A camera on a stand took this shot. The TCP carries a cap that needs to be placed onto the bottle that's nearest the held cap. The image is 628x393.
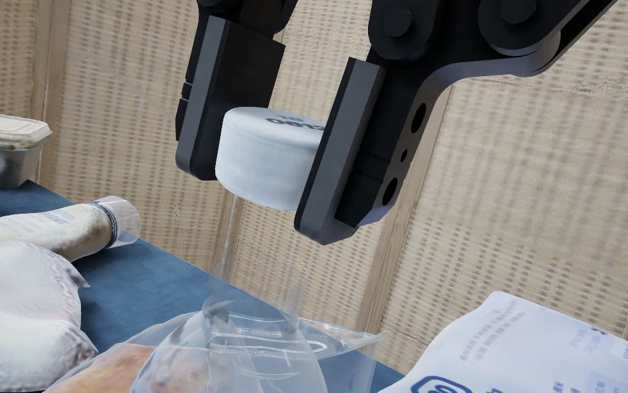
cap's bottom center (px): (276, 186)
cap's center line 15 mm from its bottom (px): (289, 127)
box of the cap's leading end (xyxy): [214, 163, 335, 213]
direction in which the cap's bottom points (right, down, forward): [-0.24, 0.91, 0.35]
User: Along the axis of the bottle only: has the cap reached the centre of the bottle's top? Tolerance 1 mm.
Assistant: no
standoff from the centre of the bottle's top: 23.1 mm
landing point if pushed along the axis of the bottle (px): (259, 270)
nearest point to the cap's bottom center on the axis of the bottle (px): (277, 186)
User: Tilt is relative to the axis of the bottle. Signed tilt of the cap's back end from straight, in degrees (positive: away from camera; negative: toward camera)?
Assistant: -7.3°
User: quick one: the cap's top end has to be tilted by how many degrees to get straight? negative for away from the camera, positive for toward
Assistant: -7.3°
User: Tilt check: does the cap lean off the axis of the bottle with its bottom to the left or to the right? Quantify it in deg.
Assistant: left, 1.2°
